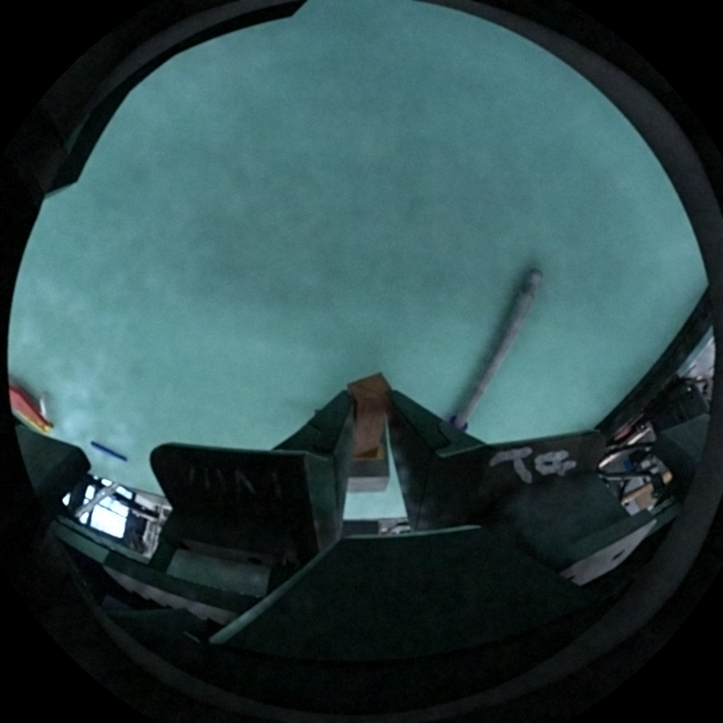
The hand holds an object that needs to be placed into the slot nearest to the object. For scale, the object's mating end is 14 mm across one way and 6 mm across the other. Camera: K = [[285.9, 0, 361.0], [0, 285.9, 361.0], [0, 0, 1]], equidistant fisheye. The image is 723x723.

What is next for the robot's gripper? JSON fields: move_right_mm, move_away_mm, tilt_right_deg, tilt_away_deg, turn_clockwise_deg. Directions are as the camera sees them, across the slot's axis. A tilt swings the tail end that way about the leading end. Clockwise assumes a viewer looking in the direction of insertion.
{"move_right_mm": 0.0, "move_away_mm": 0.4, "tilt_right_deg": 0, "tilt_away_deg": 0, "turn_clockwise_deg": 24}
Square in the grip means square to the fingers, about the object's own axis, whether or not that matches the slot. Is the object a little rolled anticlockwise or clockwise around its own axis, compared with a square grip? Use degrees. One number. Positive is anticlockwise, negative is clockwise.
24
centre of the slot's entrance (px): (364, 451)
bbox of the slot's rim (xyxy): [349, 444, 380, 458]
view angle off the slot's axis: 24°
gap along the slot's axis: 4 mm
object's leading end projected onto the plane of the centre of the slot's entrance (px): (364, 452)
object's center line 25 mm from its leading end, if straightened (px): (366, 425)
